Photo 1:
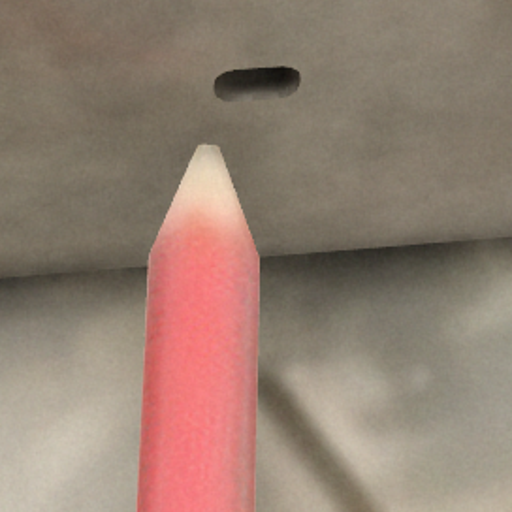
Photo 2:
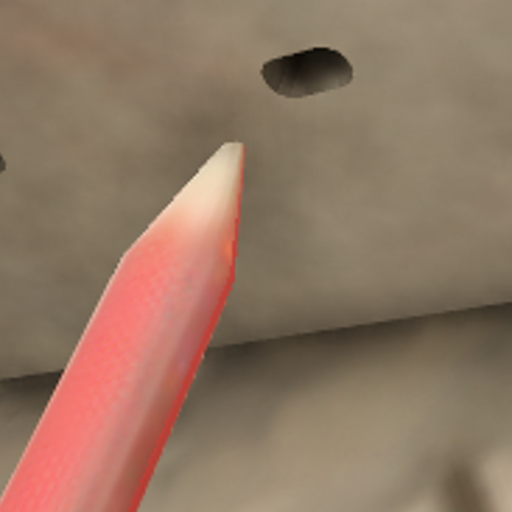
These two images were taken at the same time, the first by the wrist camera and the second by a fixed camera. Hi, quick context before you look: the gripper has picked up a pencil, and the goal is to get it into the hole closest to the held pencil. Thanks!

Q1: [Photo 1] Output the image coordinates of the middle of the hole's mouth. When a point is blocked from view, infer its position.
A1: (257, 84)

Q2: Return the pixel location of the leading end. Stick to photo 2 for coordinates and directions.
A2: (234, 146)

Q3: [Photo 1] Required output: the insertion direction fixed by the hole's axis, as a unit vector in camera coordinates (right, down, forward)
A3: [-0.11, -0.93, 0.35]

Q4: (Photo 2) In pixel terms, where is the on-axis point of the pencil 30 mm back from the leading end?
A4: (106, 421)

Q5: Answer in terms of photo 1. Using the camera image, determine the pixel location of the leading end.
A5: (208, 147)

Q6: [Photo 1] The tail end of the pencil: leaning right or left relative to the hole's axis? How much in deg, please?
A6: left, 7.7 degrees

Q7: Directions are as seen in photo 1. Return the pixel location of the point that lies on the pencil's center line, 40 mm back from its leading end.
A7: (197, 466)

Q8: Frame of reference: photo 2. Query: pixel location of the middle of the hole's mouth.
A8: (307, 73)

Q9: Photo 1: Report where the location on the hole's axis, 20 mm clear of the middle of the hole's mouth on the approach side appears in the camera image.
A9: (277, 225)

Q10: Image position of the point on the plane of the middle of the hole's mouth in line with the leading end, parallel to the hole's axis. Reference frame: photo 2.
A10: (257, 88)

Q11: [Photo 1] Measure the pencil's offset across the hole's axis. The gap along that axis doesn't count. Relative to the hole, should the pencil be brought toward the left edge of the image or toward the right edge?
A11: It should be brought toward the right edge.

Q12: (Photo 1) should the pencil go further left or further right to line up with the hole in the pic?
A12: further right

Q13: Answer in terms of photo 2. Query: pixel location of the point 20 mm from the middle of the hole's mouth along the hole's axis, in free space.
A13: (253, 222)

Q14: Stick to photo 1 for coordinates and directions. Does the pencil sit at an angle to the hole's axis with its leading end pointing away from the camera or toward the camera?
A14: toward

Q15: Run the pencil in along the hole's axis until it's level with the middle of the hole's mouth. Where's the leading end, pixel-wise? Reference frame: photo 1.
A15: (201, 90)

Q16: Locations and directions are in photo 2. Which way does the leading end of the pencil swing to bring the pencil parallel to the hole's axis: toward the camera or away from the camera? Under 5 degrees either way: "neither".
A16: away

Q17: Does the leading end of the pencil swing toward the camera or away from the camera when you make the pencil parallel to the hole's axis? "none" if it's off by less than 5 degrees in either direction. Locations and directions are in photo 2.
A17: away
